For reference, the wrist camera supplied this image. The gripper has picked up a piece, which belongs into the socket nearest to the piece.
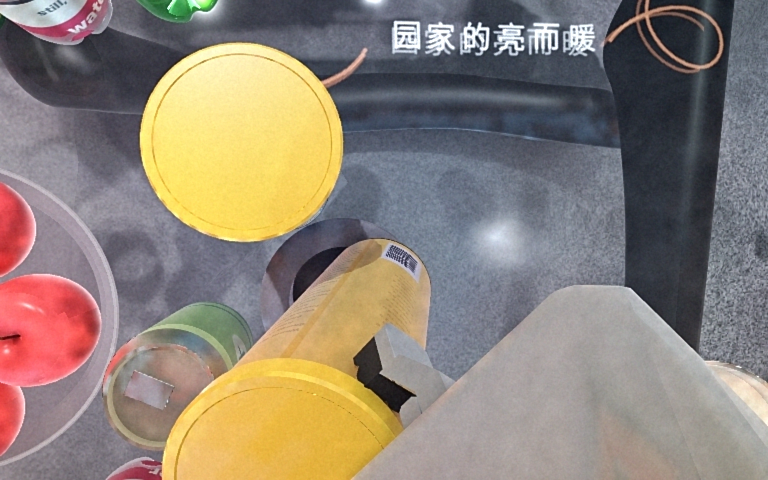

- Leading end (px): (379, 288)
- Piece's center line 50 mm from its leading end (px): (367, 313)
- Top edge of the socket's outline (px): (343, 246)
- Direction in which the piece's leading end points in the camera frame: [0.12, -0.19, 0.98]
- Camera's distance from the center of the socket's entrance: 34.6 cm
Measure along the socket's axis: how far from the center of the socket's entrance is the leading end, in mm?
Unclear when looking along the axis: about 5 to 41 mm. A look from the side would settle it.
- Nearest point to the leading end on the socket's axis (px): (344, 303)
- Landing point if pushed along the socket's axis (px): (376, 286)
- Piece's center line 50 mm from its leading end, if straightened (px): (389, 300)
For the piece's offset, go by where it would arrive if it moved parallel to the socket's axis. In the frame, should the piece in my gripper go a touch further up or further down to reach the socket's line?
down
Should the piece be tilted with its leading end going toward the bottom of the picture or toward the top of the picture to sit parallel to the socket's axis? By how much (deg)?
Down, 9°
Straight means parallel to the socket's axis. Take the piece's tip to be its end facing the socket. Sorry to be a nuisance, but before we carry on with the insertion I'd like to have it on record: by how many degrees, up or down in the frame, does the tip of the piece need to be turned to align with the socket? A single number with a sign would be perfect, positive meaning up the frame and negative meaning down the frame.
-9°
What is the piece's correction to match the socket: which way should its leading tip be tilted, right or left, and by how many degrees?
Left, 14 degrees
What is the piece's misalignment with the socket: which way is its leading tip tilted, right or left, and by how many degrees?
Right, 14 degrees
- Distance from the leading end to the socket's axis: 24.2 mm
